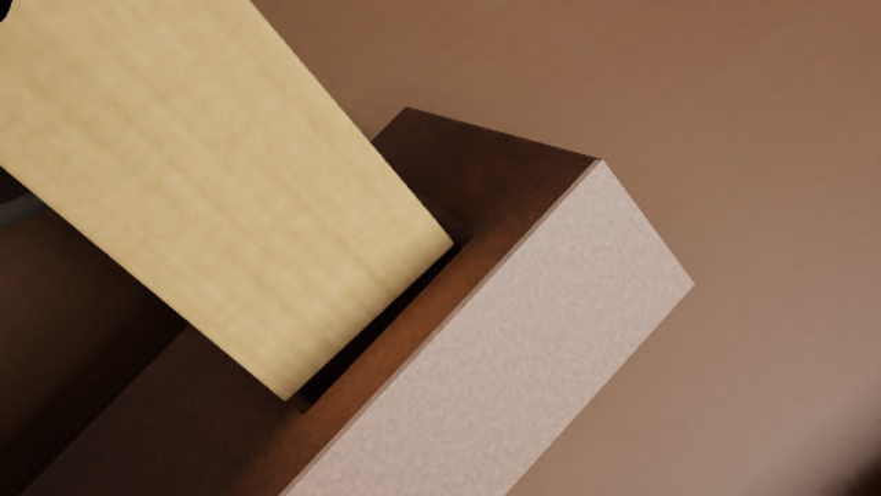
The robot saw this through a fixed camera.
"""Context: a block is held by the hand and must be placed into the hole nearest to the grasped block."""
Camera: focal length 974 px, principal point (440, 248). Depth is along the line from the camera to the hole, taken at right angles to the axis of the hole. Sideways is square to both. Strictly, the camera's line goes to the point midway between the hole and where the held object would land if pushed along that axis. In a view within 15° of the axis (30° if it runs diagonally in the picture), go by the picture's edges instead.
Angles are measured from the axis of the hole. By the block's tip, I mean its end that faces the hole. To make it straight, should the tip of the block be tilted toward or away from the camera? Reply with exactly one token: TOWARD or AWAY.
TOWARD
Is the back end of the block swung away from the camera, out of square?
No
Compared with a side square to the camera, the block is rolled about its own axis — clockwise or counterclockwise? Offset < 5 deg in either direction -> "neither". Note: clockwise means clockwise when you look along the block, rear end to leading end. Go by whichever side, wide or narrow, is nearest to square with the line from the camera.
neither
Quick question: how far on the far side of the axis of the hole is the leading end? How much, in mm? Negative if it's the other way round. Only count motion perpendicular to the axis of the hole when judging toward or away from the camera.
-0.3
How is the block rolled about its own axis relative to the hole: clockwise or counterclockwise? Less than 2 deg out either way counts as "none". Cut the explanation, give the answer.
Clockwise
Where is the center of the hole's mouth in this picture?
(361, 292)
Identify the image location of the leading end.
(343, 287)
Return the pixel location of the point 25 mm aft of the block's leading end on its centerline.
(252, 197)
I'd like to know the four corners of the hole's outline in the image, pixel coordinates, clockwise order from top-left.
(410, 190), (484, 225), (302, 416), (253, 352)
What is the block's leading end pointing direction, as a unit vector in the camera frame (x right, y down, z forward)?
[0.53, 0.61, 0.59]
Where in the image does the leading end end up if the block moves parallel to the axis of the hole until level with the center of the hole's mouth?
(355, 300)
